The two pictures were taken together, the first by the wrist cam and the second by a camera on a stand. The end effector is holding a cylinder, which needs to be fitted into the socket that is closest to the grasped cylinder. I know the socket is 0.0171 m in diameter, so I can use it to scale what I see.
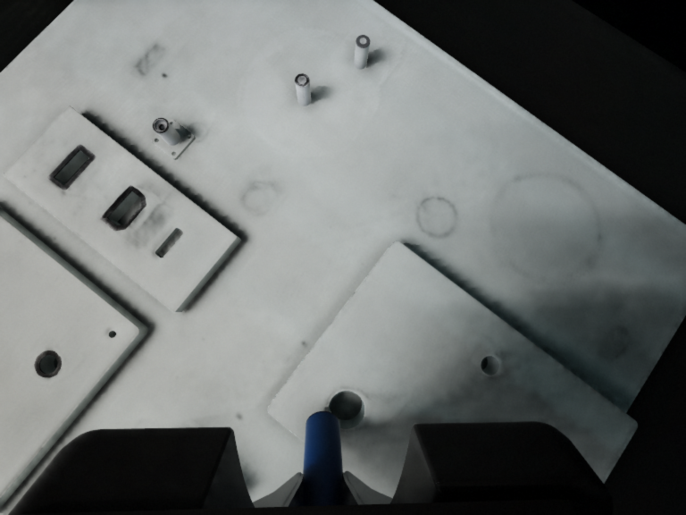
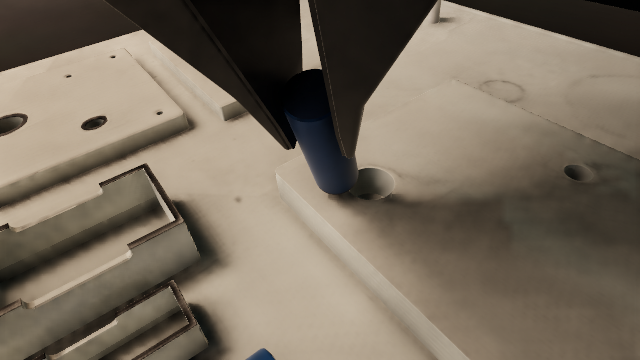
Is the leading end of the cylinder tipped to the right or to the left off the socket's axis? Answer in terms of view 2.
right

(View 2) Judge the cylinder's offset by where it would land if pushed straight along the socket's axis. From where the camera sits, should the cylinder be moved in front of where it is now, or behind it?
behind

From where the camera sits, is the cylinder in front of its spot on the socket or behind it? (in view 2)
in front

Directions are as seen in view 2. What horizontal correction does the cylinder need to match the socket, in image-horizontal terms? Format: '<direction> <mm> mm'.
right 12 mm

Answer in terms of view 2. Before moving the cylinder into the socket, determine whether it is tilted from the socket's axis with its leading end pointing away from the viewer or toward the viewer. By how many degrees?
24° away

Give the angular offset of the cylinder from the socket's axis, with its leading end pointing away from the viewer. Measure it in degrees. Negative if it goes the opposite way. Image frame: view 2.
24
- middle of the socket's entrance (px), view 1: (346, 409)
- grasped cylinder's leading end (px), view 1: (322, 424)
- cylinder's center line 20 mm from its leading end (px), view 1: (322, 459)
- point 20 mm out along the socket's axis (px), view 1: (348, 422)
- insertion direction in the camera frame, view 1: [-0.04, 0.14, 0.99]
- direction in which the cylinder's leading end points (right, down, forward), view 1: [-0.06, -0.29, 0.96]
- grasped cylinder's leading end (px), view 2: (336, 174)
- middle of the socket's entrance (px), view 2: (370, 183)
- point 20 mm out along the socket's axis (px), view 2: (371, 138)
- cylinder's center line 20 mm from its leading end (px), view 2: (328, 148)
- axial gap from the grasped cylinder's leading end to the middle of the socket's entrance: 6 mm
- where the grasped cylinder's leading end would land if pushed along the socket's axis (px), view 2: (337, 187)
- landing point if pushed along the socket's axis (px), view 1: (322, 420)
